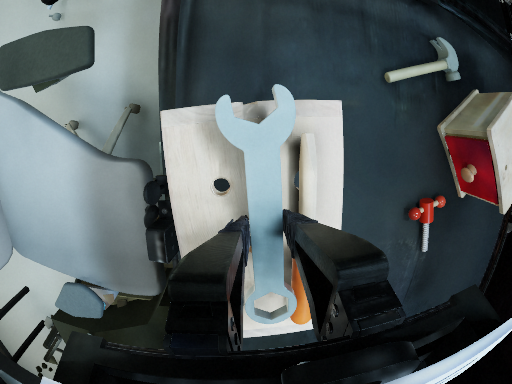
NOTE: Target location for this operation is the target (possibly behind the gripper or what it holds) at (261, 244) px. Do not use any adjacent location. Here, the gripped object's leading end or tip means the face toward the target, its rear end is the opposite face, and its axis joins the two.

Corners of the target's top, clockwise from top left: [159, 110], [342, 99], [330, 325], [202, 339]
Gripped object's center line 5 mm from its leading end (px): [267, 225]
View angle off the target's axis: 27.6 degrees
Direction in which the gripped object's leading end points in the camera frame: [-0.05, -0.25, 0.97]
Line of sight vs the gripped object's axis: 22.4 degrees
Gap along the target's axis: 20.9 mm
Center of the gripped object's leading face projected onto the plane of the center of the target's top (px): [263, 211]
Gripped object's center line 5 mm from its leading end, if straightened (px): [267, 225]

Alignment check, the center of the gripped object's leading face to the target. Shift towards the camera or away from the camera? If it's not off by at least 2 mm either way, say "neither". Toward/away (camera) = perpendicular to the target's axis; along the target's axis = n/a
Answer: Away

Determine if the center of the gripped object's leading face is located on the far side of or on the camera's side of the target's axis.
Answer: Camera's side
